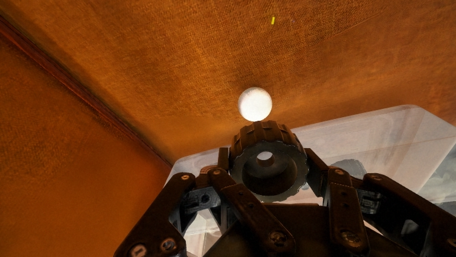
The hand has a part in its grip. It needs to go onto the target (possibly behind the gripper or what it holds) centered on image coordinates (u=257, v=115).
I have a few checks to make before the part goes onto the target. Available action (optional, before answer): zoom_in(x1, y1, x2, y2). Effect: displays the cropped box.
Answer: zoom_in(180, 110, 290, 220)
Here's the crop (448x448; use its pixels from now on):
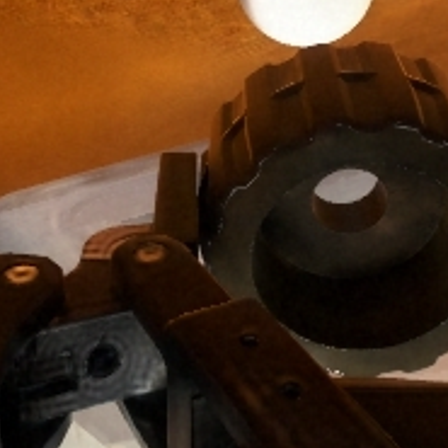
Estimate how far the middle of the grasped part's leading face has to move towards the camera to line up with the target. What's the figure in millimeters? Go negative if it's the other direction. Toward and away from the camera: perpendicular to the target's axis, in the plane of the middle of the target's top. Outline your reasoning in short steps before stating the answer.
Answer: Leading end at [342, 171], target at [317, 23]
Gap along the axis ≈ 42.6 mm
Pushed straight on, it lands at [309, 35]
Its miss has a component of 9.6 px further from the camera
Scale that way ≈ 2.84 px/mm
Offset = 9.6 / 2.84 = 3.4 mm
Final answer: 3.4
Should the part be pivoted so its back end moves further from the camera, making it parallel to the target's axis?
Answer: yes
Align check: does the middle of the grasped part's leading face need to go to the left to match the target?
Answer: no
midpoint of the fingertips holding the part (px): [337, 190]
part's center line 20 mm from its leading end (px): [355, 224]
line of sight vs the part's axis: 32°
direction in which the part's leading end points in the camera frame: [0.05, -0.40, 0.91]
